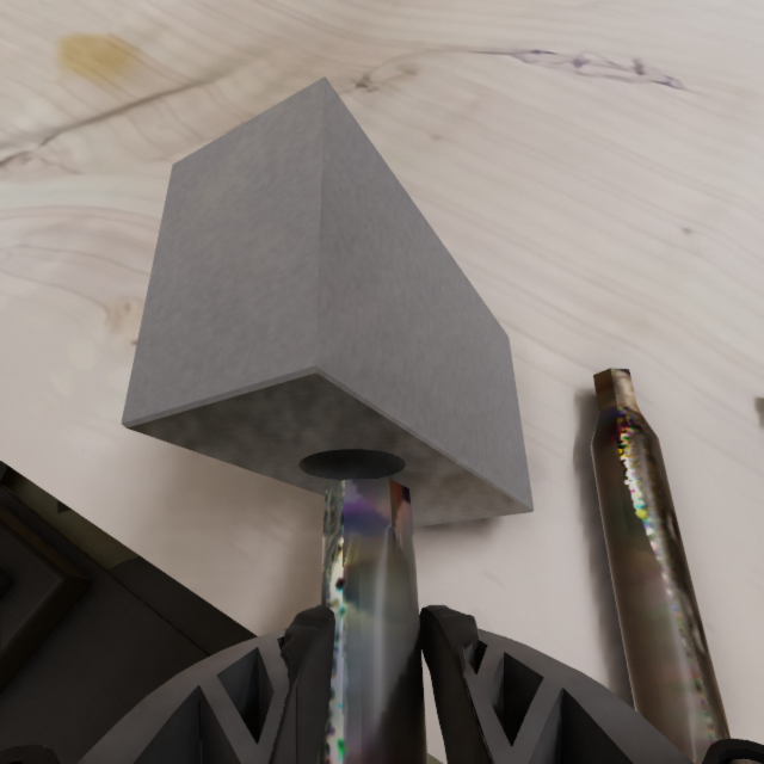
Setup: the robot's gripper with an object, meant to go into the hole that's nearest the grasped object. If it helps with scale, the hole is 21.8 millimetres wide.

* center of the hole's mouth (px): (352, 466)
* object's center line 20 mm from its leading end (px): (369, 587)
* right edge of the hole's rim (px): (405, 465)
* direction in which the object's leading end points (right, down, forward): [-0.04, -0.89, 0.46]
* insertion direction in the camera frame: [-0.02, -0.90, 0.43]
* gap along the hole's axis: 2.6 mm
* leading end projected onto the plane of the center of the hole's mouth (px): (367, 478)

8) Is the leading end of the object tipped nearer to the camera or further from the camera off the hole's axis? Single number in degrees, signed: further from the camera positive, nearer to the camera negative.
2

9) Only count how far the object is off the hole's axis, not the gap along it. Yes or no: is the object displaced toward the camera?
No

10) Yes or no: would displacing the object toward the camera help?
Yes

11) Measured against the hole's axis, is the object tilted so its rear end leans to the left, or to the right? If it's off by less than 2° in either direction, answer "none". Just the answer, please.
none

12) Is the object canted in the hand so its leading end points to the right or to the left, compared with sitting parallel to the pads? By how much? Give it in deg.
1° left
